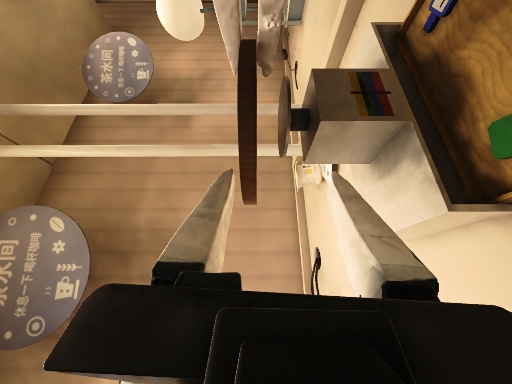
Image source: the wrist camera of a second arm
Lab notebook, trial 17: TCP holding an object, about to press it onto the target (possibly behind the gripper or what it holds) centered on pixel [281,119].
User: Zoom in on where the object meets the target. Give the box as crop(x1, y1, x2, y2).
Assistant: crop(130, 0, 390, 260)
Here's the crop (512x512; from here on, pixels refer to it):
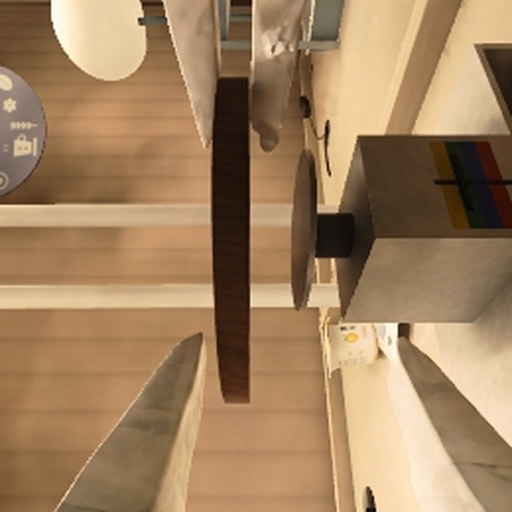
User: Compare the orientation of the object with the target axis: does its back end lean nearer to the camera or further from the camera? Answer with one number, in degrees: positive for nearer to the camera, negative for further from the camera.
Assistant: -1
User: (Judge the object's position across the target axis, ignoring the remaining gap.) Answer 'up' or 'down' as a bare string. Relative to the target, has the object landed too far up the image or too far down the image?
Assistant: down
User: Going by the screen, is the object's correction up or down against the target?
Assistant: The correction is up on the screen.
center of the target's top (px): (298, 235)
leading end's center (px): (249, 258)
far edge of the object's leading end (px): (250, 255)
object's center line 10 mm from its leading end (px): (228, 258)
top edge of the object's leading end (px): (249, 88)
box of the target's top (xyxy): [290, 150, 310, 311]
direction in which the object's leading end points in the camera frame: [1.00, 0.00, -0.01]
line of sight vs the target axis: 83 deg
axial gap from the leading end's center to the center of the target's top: 25.2 mm
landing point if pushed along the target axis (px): (303, 258)
